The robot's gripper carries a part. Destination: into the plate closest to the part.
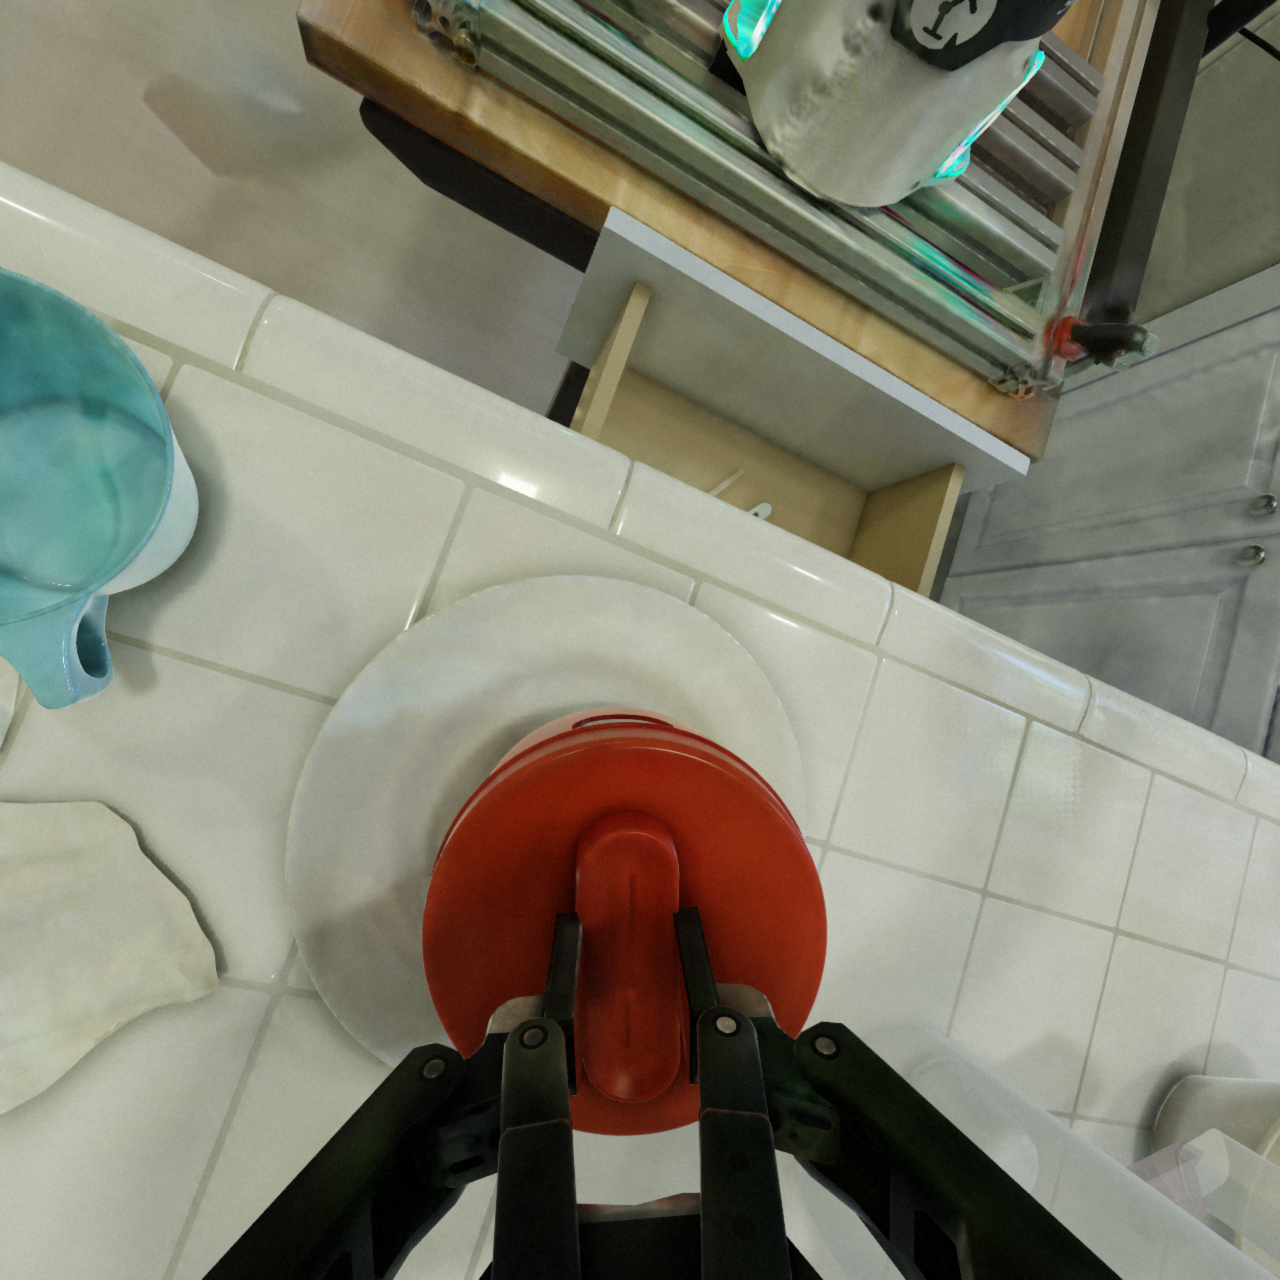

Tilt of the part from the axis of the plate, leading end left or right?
right
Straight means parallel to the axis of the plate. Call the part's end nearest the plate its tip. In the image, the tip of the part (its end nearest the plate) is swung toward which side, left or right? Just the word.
right
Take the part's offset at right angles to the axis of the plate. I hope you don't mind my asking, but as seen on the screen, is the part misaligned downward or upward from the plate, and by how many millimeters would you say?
Downward, 6.8 mm
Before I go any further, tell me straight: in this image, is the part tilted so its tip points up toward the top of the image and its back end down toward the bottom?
Yes
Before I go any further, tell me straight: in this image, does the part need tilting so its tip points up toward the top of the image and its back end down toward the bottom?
No
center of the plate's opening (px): (585, 832)
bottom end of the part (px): (618, 858)
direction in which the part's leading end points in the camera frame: [-0.07, -0.04, 1.00]
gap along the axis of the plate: 14.5 mm
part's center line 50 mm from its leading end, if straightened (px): (663, 913)
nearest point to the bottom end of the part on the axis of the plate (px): (594, 844)
